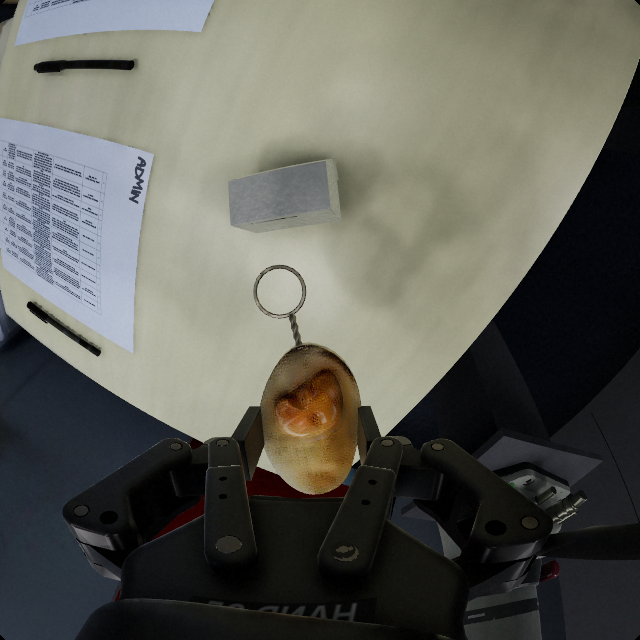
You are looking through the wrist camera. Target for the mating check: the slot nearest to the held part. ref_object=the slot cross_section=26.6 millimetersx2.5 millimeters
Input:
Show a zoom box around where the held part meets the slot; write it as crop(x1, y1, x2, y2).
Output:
crop(50, 180, 390, 520)
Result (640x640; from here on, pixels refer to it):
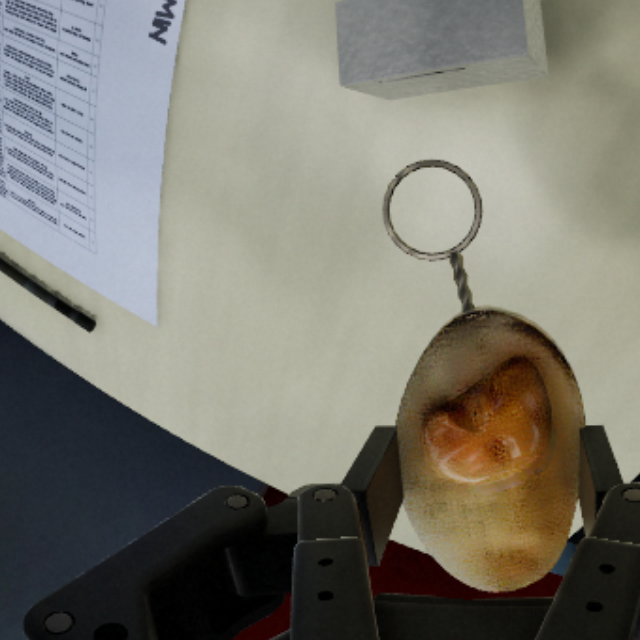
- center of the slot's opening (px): [420, 75]
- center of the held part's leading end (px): [427, 159]
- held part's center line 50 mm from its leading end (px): [446, 351]
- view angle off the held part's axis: 87°
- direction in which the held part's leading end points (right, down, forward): [-0.08, -0.99, -0.13]
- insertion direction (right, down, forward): [-0.09, -0.99, -0.12]
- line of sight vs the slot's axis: 78°
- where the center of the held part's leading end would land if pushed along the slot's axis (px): [418, 63]
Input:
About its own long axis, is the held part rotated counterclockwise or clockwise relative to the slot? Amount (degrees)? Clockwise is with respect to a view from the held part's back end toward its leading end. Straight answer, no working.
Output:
clockwise, 11°
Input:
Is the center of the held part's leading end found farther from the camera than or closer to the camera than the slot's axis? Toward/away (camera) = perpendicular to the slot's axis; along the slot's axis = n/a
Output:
closer
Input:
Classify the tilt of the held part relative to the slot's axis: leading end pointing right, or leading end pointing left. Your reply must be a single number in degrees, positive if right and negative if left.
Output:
1
